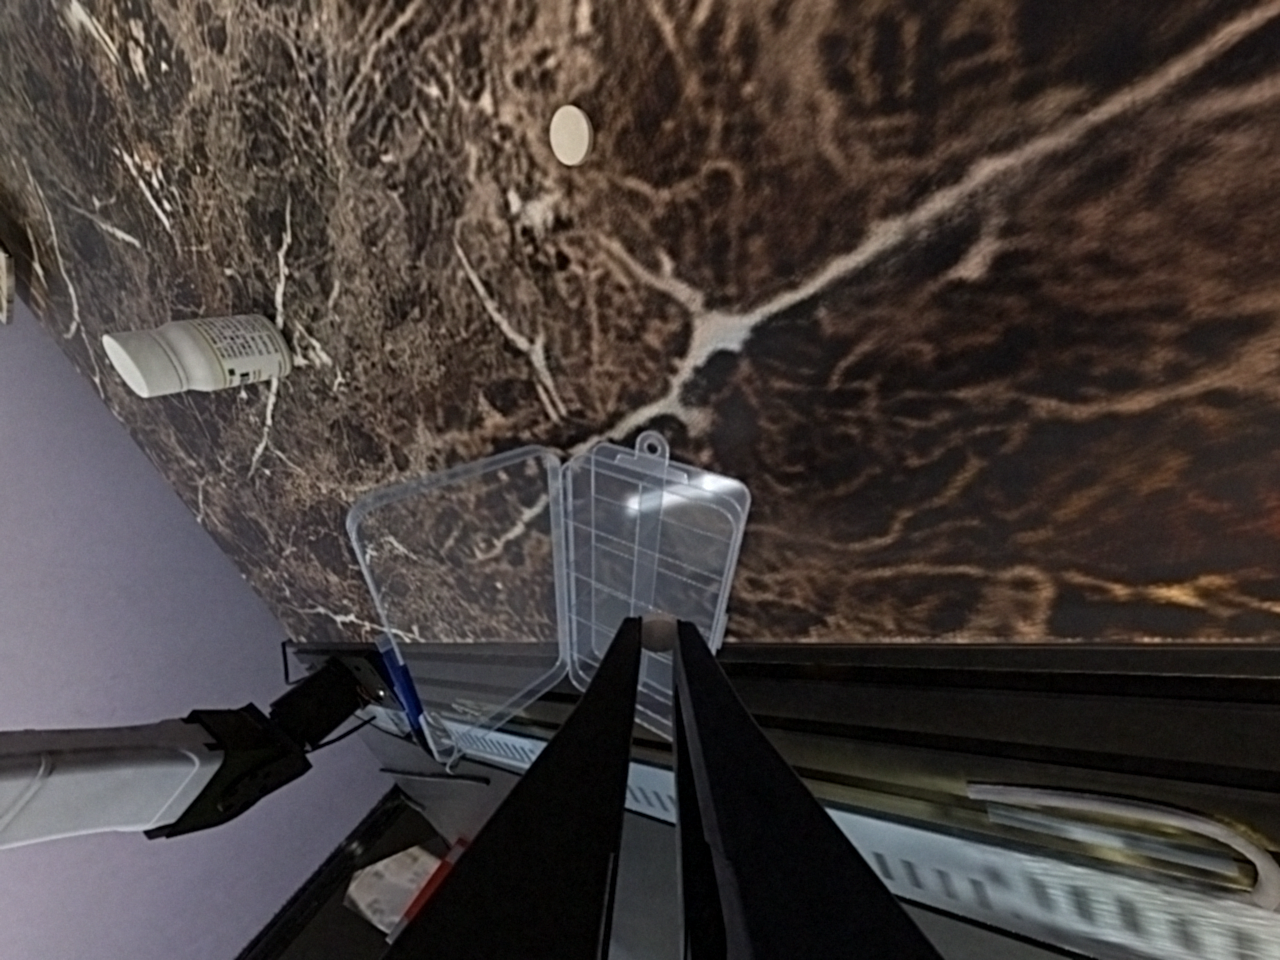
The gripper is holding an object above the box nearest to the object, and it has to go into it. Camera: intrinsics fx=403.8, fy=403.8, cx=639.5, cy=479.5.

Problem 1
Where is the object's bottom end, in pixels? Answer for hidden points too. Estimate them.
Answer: (658, 625)

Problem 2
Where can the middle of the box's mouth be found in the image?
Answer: (667, 638)

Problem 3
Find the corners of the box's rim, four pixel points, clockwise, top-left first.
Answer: (633, 600), (710, 633), (701, 676), (630, 642)

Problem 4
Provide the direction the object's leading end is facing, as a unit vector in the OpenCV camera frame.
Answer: [0.02, -0.46, 0.89]

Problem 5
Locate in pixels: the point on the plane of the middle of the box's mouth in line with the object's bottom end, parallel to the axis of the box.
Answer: (694, 564)

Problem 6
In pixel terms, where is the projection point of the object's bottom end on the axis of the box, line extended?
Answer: (633, 701)

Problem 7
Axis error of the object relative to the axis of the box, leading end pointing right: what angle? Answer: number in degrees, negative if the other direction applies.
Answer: -24

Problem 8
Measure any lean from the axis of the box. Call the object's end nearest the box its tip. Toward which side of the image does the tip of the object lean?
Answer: Left

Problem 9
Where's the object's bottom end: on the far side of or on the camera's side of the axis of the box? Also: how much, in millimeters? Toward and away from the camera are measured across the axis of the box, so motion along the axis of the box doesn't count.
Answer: camera's side, 39 mm

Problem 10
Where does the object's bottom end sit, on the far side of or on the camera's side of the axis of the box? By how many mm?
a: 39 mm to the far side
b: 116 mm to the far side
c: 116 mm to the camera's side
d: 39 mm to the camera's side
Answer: d

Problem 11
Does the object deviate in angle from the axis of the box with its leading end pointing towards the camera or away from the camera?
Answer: away
